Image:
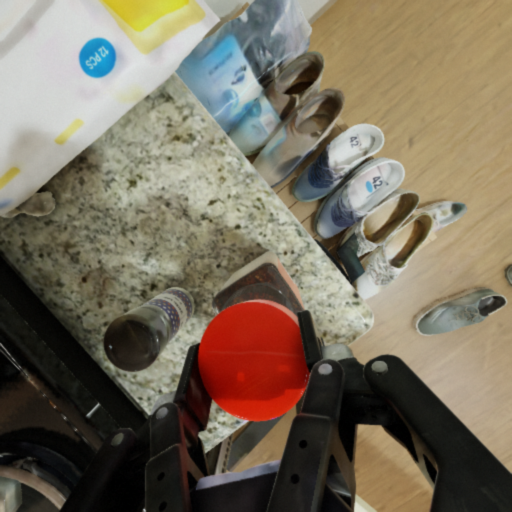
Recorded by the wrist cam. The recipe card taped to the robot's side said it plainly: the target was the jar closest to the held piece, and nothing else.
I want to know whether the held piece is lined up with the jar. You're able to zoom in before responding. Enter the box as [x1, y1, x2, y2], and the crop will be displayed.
[170, 230, 350, 410]
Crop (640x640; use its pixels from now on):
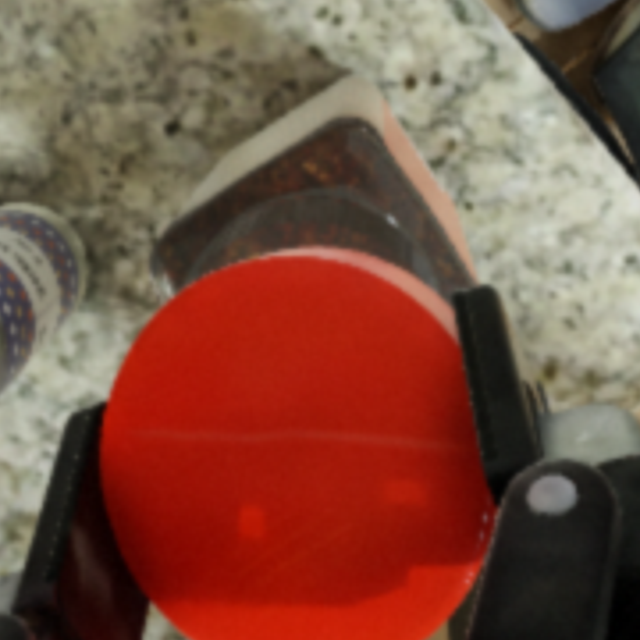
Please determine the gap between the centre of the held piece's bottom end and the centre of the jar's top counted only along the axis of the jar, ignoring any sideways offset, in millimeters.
27 mm
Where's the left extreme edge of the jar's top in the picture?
x=167, y=338
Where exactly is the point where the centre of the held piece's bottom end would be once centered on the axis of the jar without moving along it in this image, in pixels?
x=296, y=423
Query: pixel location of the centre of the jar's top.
x=307, y=360
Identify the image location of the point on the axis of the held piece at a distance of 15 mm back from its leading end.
x=298, y=452
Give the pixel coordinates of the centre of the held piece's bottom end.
x=319, y=431
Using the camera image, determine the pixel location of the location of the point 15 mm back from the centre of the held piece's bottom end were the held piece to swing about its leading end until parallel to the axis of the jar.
x=314, y=477
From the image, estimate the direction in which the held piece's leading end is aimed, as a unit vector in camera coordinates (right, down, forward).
[0.21, 0.11, 0.97]
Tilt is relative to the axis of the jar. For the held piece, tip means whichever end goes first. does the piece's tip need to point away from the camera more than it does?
no
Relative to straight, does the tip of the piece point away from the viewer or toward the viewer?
away
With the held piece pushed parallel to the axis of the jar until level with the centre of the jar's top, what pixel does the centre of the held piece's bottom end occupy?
x=327, y=366
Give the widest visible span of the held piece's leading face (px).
377 px
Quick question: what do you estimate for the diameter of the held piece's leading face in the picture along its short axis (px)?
352 px
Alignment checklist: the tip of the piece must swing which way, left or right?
left
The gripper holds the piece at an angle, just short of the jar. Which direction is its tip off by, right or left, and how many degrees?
Right, 10 degrees
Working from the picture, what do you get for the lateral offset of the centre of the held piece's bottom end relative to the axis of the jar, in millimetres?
4 mm
